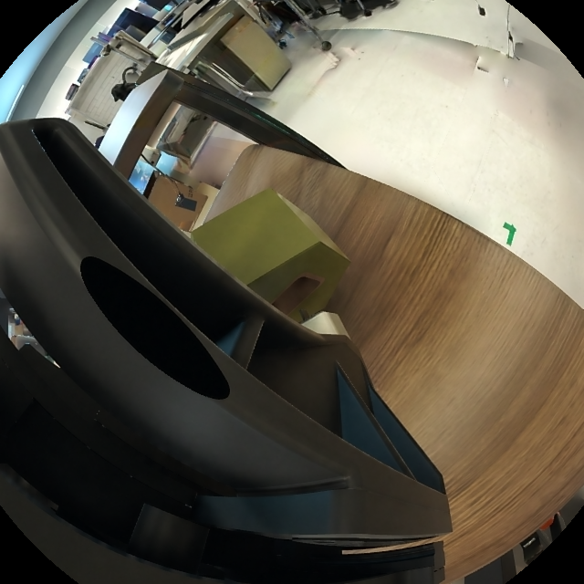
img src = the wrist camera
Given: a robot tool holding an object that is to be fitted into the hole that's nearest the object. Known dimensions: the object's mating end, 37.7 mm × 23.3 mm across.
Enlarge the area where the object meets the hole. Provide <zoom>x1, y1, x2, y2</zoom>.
<zoom>210, 240, 350, 380</zoom>
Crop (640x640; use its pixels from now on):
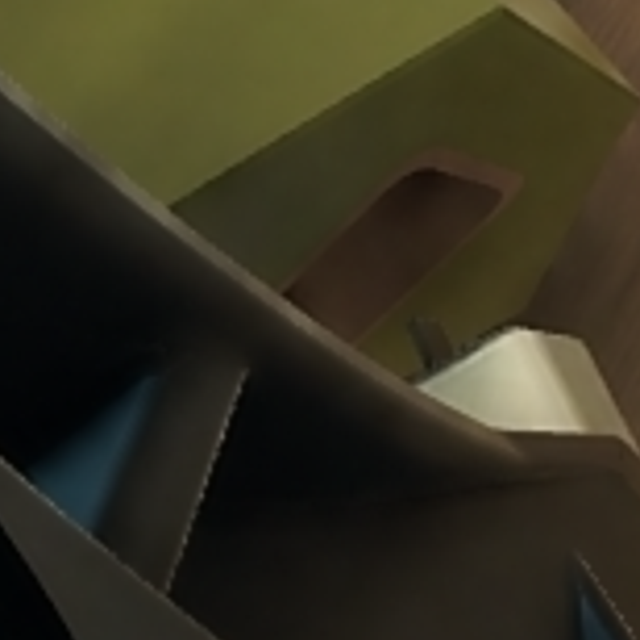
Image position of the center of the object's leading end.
(379, 350)
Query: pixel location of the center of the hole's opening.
(346, 296)
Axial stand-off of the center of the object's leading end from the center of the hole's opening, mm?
8 mm
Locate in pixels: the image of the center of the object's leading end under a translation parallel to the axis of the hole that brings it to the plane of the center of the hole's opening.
(343, 297)
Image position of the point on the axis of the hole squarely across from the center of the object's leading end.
(382, 349)
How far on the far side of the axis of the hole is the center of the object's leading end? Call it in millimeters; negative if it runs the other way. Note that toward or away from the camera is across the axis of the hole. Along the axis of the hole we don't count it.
0
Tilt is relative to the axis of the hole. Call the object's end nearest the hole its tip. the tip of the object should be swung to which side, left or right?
left
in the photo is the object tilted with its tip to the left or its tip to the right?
right
